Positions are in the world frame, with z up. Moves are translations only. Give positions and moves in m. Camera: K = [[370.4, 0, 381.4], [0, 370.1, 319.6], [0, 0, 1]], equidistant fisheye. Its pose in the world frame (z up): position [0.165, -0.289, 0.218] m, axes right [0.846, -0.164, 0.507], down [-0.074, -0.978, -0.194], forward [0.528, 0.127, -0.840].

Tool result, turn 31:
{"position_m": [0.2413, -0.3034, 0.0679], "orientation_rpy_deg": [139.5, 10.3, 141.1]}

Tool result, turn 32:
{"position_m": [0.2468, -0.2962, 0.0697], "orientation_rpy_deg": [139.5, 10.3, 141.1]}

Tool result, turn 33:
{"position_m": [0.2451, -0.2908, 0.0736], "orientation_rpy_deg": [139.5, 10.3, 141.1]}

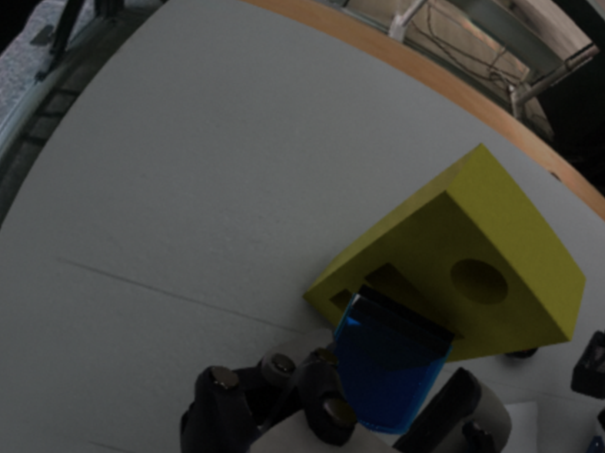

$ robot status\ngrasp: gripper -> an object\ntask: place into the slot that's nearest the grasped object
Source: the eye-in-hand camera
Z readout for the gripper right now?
0.0736 m
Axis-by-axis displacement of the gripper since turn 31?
[0.0038, 0.0126, 0.0057]
